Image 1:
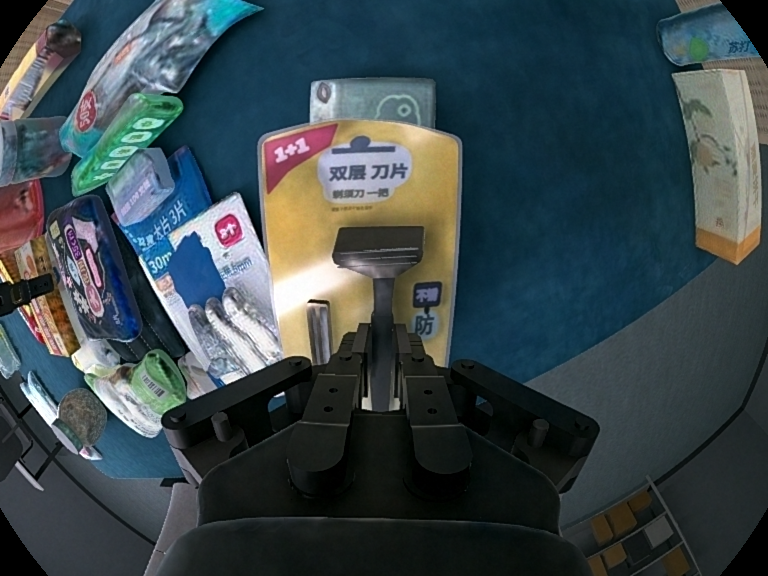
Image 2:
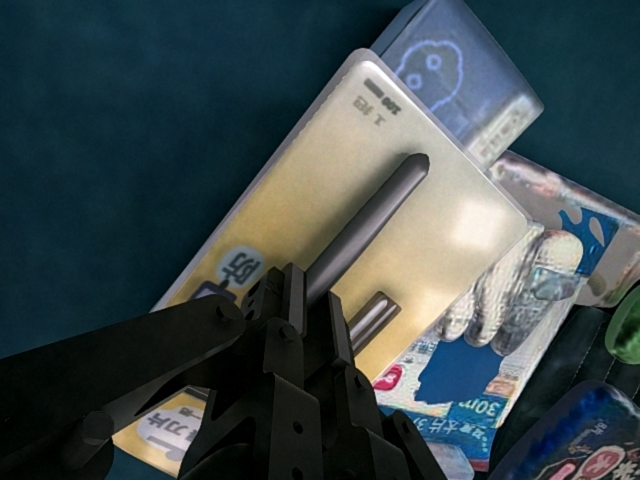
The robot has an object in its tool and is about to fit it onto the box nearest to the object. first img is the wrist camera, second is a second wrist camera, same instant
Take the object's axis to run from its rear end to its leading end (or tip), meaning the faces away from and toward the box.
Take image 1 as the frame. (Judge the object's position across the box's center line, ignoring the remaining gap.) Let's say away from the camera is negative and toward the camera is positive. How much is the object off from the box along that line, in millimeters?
+8 mm
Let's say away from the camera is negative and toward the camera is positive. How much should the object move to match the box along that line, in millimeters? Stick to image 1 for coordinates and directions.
-8 mm
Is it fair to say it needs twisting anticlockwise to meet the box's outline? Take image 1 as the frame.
No
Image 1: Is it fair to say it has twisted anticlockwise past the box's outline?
Yes
